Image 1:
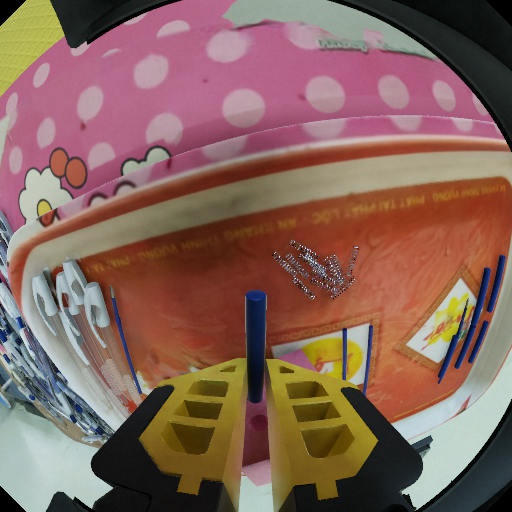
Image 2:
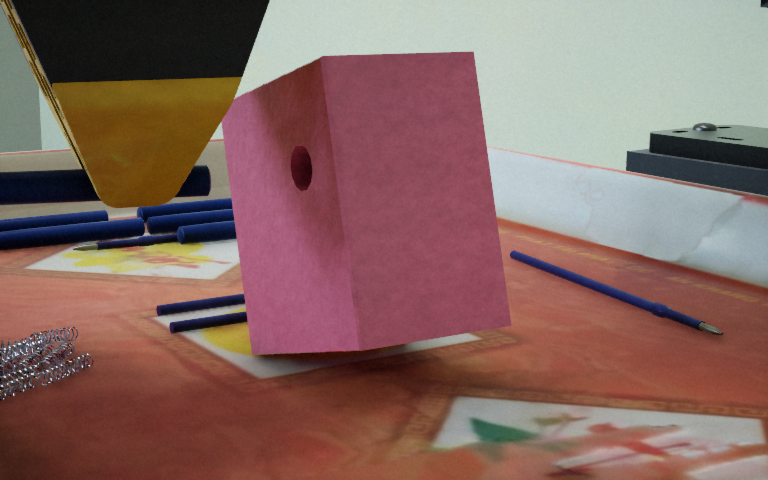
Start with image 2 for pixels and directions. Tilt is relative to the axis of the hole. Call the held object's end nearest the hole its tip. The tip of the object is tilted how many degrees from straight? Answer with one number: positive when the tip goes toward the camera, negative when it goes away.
+12°
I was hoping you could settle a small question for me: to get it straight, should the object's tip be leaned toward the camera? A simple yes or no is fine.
No
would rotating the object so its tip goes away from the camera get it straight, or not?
yes
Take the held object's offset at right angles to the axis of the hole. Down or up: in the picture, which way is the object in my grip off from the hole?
down
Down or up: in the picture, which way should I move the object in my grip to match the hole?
up
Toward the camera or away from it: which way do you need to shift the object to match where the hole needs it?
Toward
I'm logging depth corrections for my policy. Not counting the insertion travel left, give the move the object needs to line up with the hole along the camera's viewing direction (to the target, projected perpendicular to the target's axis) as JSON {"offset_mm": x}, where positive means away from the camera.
{"offset_mm": -2.8}
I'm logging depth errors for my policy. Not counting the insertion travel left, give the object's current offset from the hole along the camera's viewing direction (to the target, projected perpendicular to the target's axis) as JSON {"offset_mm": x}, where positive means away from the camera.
{"offset_mm": 2.8}
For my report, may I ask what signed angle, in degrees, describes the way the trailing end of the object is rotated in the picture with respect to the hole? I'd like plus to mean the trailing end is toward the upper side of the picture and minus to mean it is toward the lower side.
+2°
